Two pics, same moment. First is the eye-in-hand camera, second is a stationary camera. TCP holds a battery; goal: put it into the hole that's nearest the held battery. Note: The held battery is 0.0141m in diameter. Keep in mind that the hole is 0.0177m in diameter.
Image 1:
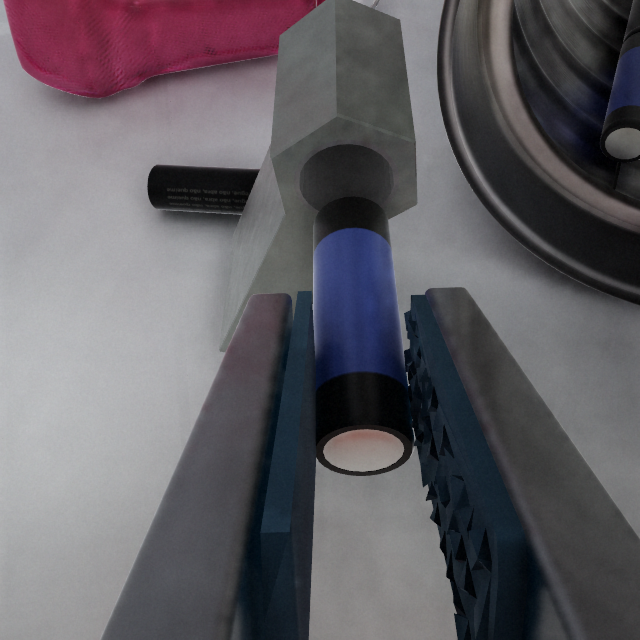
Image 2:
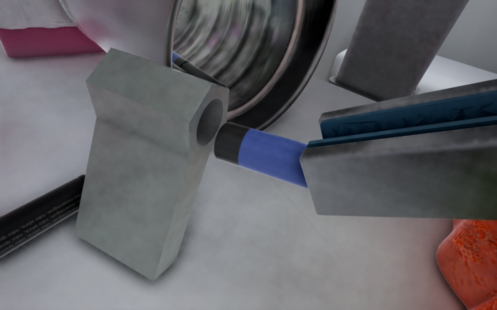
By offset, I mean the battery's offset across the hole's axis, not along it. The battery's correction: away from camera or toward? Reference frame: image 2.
Toward the camera.
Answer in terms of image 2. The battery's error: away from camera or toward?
Away from the camera.
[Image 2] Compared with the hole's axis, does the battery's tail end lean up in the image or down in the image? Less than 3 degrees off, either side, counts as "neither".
up
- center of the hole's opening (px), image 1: x=346, y=182
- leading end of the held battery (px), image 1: x=350, y=220
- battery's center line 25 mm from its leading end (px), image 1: x=356, y=316
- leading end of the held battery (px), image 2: x=219, y=139
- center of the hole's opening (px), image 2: x=210, y=122
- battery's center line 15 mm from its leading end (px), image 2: x=257, y=151
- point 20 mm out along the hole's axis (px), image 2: x=262, y=143
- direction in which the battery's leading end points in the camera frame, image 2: [-0.91, -0.29, 0.28]
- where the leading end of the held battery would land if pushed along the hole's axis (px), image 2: x=210, y=135
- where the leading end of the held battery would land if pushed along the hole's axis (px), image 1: x=350, y=205
